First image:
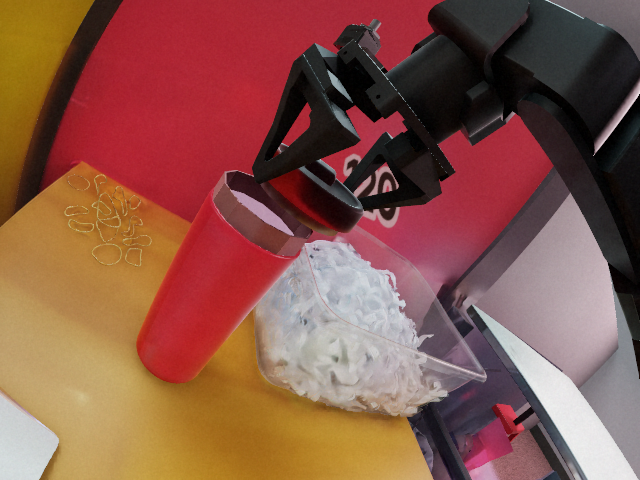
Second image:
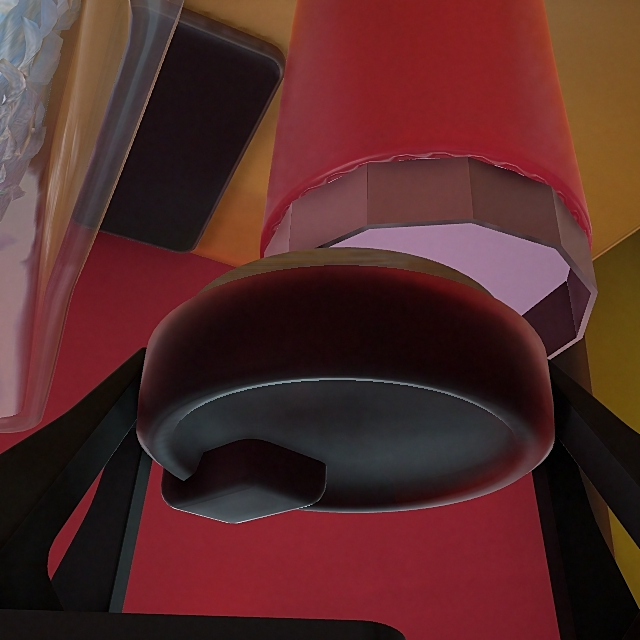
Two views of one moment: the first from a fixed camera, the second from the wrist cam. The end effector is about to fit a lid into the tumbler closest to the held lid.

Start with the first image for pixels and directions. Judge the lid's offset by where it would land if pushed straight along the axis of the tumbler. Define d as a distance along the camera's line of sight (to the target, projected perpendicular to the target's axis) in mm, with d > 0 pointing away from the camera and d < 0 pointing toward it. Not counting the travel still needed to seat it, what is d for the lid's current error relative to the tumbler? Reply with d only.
9.5
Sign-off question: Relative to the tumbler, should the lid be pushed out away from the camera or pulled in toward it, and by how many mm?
In toward the camera, 9.5 mm
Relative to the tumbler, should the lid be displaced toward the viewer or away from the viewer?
Toward the viewer
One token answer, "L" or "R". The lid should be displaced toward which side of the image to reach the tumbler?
L
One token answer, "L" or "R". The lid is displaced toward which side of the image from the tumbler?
R
